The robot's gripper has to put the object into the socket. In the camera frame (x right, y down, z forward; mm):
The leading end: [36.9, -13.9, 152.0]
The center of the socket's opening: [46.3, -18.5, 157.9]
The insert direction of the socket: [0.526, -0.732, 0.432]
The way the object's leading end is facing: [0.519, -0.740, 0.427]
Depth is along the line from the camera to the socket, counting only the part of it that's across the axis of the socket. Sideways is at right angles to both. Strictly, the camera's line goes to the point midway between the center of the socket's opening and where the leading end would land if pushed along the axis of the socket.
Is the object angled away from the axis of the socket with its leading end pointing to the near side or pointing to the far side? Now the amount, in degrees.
0°
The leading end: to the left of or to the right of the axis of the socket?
left
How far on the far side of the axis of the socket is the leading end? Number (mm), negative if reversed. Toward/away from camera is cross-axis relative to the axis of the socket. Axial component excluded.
-2
